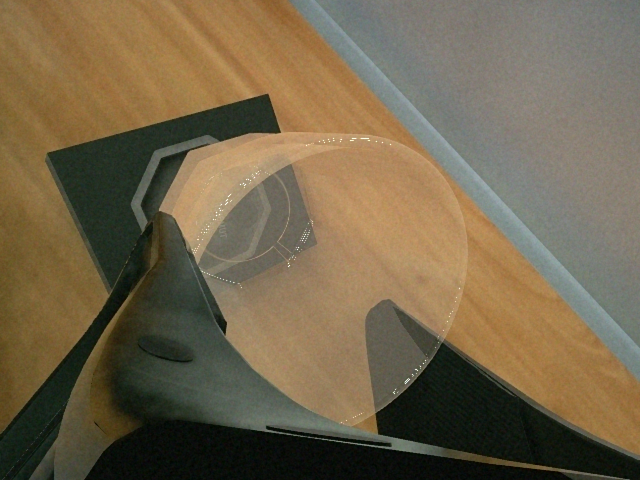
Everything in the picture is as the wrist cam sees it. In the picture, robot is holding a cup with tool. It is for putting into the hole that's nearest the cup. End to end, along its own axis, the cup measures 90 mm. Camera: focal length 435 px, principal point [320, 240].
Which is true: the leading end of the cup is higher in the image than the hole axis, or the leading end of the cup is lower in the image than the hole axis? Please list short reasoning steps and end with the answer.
Leading end at [241, 212], hole at [207, 207]
Gap along the axis ≈ 70.7 mm
Pushed straight in, it lands at [191, 212]
Its miss has a component of 5.4 px toward the bottom of the picture
Scale that way ≈ 1.76 px/mm
Offset = 5.4 / 1.76 = 3.1 mm
Answer: lower

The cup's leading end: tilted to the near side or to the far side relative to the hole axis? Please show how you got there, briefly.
Leading end at [241, 212]
50 mm back along its center line: [284, 251]
If it were straight, that would be at [301, 212]
The difference has a component of 14.0 px to the near side
At about 2.6 px/mm, that's 14.0 / 2.6 = 5.4 mm
Its rear end leans asin(5.4 / 50) = 6° that way, so its leading end points to the far side
Answer: far side

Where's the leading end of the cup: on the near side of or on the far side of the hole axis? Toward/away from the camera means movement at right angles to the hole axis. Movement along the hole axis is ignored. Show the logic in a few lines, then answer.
Leading end at [241, 212], hole at [207, 207]
Gap along the axis ≈ 70.7 mm
Pushed straight in, it lands at [191, 212]
Its miss has a component of 16.4 px to the near side
Scale that way ≈ 1.73 px/mm
Offset = 16.4 / 1.73 = 9.5 mm
Answer: near side

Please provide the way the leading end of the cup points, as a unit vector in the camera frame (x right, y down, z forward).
[-0.44, -0.31, 0.84]

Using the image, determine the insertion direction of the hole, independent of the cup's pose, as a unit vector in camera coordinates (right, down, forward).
[-0.55, -0.05, 0.83]

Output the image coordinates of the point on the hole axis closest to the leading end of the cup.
[261, 205]
